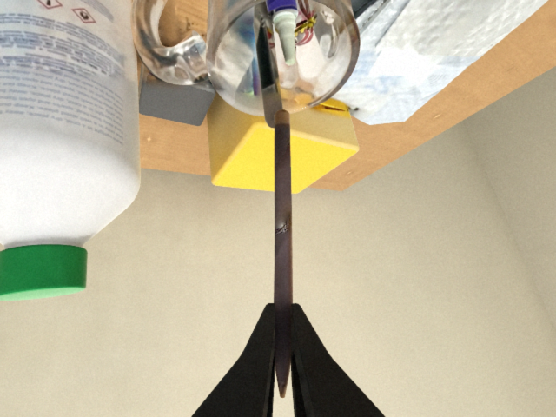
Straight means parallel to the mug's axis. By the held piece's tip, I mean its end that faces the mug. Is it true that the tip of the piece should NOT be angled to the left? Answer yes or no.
no
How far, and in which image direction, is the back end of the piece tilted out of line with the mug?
8° to the left
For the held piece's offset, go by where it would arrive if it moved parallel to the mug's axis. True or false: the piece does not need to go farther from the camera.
True
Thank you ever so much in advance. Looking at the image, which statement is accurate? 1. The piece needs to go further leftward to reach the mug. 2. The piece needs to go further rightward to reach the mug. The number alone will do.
2
